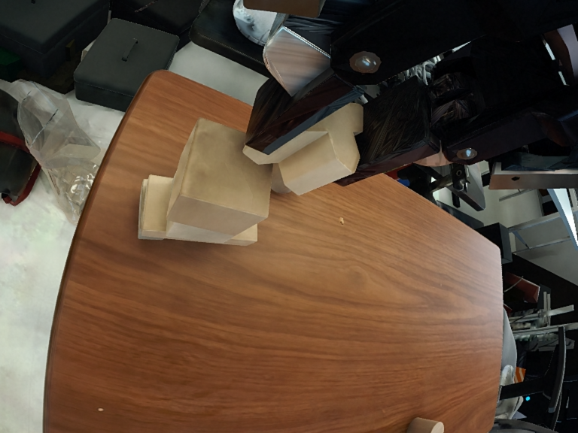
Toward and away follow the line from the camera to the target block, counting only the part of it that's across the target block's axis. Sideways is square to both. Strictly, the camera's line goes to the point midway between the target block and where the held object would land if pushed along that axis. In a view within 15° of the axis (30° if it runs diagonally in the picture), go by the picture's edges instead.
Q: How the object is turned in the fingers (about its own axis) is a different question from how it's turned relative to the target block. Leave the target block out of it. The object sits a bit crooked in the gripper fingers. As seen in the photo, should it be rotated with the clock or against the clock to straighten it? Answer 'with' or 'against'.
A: against

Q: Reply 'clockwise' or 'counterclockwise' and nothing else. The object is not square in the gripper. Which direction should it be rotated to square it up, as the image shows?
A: counterclockwise

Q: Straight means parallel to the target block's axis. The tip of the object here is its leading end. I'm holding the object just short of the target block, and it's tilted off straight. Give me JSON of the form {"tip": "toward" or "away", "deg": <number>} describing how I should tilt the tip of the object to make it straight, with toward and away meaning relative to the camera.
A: {"tip": "toward", "deg": 2}

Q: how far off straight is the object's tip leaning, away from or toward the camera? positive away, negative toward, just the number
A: +2°

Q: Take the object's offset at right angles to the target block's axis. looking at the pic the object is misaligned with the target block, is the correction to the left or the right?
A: to the left

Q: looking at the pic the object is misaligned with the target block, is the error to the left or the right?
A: to the right

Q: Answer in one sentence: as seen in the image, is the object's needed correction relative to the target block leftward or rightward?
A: Its needed correction is leftward.

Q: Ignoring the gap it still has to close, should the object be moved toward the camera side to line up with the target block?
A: Yes

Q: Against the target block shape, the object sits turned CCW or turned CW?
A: CW

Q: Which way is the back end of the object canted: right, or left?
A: It's canted right.
